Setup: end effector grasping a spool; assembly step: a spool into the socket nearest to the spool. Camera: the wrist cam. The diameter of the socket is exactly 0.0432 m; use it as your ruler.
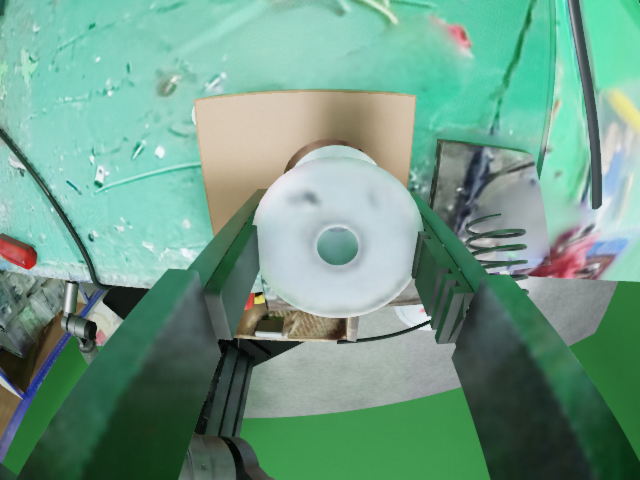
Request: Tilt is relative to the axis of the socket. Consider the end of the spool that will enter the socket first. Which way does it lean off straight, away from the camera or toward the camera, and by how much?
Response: Away from the camera, 11°

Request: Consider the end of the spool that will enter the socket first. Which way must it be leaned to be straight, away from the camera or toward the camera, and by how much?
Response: Toward the camera, 11°

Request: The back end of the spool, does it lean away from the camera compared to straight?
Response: No

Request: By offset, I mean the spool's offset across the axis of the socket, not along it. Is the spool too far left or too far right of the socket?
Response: right

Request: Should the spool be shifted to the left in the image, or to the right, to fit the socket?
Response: It should be shifted to the left.
